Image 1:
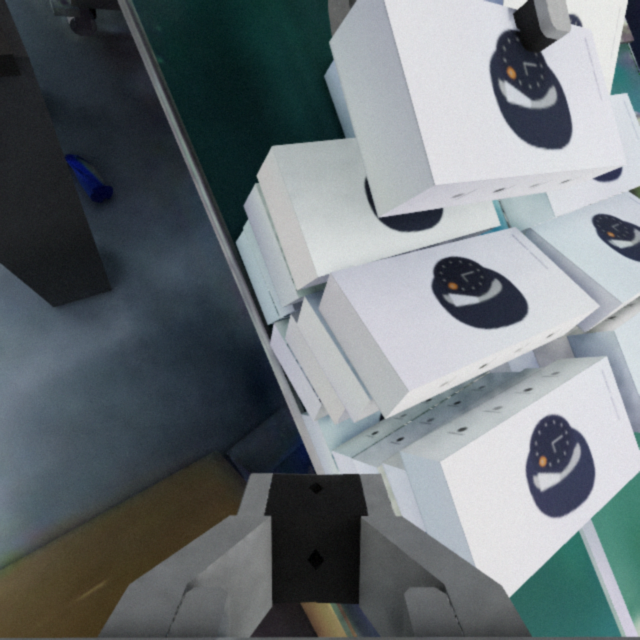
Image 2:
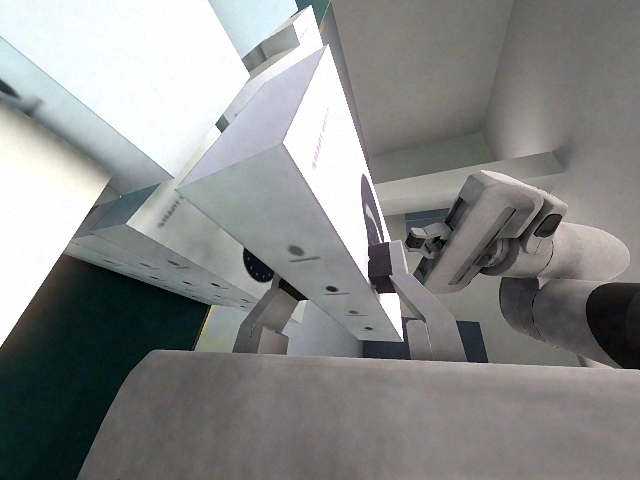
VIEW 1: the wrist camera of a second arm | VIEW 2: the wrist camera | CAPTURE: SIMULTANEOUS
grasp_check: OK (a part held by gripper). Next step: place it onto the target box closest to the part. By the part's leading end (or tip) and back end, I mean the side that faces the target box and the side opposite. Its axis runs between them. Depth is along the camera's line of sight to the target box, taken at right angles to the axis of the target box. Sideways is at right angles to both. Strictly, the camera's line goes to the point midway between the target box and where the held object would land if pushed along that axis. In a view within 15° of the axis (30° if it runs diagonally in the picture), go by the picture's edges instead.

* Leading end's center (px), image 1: [470, 130]
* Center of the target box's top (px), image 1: [402, 190]
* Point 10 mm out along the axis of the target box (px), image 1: [411, 183]
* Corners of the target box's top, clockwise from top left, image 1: [271, 144], [465, 125], [500, 225], [317, 277]
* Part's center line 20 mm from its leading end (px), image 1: [503, 108]
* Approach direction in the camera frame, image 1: [-0.41, 0.15, 0.90]
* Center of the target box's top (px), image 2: [267, 246]
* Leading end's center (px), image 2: [323, 243]
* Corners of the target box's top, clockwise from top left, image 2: [212, 122], [315, 254], [301, 324], [124, 223]
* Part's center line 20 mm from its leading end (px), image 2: [353, 238]
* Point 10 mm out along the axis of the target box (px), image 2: [278, 246]
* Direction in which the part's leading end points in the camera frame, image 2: [-0.90, 0.16, 0.41]
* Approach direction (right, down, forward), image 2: [-0.91, 0.08, 0.40]
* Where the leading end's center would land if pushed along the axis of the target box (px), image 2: [257, 249]
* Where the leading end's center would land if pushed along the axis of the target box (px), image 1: [409, 178]

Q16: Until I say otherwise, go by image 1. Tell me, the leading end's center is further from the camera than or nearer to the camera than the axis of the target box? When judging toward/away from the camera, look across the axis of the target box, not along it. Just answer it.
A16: Further

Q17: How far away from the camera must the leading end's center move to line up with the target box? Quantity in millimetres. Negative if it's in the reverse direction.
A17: -11

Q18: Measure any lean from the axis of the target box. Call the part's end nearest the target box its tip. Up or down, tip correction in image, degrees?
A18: Down 4°

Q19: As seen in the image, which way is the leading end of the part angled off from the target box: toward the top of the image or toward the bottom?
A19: top

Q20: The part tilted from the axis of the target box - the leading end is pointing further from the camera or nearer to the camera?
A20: Nearer

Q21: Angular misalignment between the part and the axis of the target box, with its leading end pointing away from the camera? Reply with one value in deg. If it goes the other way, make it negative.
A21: -2

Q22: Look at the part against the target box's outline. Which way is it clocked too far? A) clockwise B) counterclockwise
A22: A

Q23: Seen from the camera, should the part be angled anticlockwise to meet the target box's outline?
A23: Yes

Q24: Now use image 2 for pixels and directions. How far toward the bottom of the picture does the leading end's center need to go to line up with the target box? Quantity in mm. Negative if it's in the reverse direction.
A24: -1
